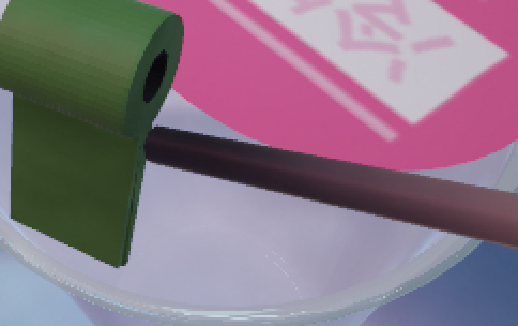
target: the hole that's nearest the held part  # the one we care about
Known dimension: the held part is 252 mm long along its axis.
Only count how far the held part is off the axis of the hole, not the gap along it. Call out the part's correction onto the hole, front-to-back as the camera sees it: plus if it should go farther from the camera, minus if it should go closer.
+4.5 mm
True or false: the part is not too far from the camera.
True
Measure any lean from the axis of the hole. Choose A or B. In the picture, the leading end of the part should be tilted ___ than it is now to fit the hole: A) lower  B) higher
B
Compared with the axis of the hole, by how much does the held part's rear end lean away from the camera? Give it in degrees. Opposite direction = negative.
-17
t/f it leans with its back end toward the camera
true
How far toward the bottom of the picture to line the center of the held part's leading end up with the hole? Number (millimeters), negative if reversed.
-8.0
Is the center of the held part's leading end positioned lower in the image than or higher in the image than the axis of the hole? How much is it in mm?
lower, 8.0 mm
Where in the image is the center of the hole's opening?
(155, 77)
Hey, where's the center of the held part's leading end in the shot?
(154, 144)
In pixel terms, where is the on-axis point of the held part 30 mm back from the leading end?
(412, 199)
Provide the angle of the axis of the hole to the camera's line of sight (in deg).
73°
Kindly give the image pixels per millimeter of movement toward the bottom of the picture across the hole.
7.8
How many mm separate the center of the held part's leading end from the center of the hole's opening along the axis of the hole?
4.3 mm
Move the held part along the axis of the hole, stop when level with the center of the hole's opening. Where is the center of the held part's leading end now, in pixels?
(122, 132)
